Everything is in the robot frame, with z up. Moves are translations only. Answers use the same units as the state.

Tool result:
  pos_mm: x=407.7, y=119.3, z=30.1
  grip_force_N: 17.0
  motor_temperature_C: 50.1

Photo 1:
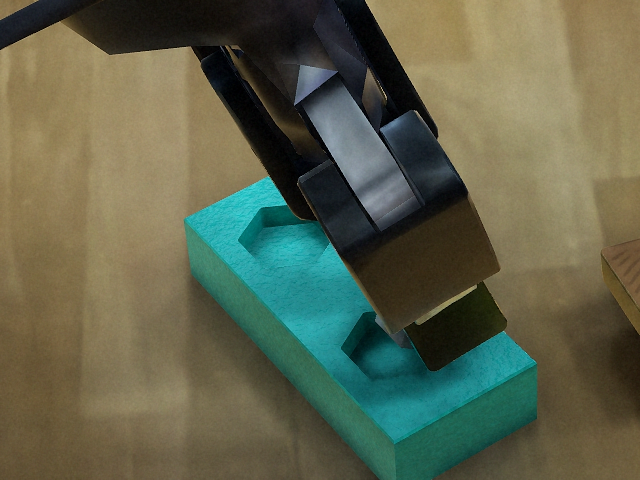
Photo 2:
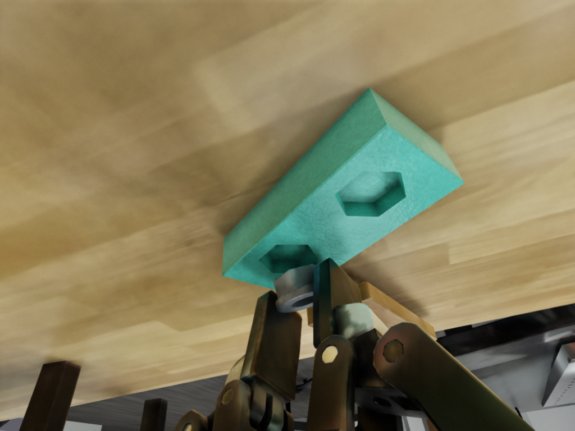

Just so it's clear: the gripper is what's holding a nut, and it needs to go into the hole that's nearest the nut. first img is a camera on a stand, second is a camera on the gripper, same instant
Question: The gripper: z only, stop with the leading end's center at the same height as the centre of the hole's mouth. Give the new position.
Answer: x=407.7, y=119.3, z=25.7
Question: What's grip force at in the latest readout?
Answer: 17.0 N
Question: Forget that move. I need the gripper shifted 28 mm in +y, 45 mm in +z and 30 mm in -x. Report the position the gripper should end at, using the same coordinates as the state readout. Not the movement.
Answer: x=377.7, y=147.3, z=75.1
